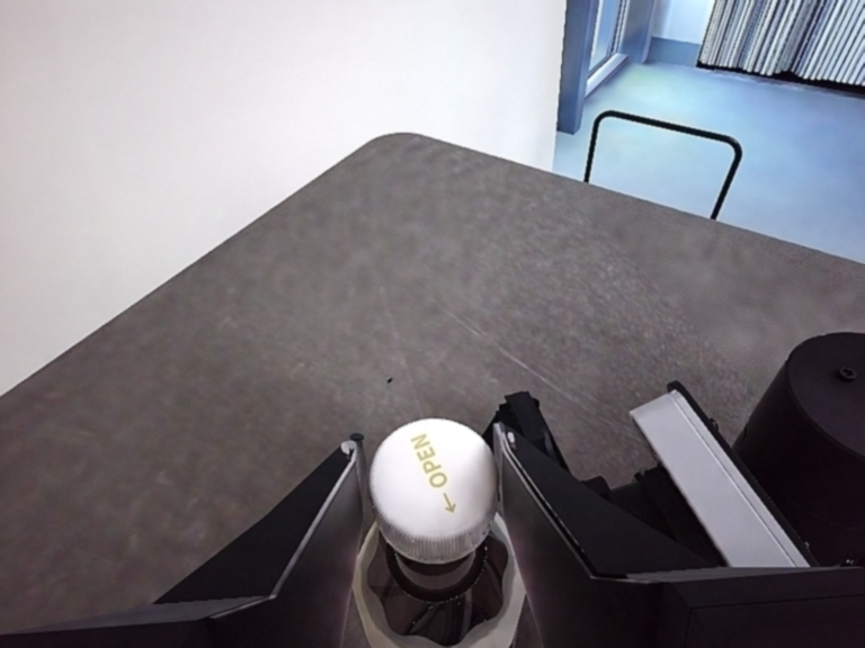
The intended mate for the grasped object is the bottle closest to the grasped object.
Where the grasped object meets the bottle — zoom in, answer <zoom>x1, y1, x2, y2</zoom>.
<zoom>270, 340, 530, 600</zoom>
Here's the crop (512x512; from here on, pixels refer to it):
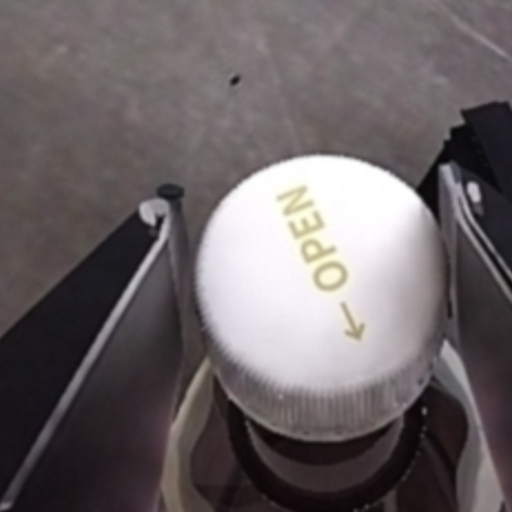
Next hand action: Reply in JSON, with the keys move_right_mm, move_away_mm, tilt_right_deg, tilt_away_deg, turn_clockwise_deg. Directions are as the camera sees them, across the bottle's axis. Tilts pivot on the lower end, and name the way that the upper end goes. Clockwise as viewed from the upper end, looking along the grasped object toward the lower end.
{"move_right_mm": -1.4, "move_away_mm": 2.0, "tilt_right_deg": -1, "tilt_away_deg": 0, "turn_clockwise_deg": 0}
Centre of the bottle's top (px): [321, 374]
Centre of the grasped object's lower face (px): [324, 317]
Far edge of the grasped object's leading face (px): [310, 211]
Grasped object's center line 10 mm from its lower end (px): [321, 282]
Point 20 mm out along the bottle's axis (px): [313, 319]
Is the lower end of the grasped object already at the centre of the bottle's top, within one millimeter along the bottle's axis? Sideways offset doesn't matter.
No
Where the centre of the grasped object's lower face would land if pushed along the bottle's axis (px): [333, 387]
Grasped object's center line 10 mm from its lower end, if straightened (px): [320, 283]
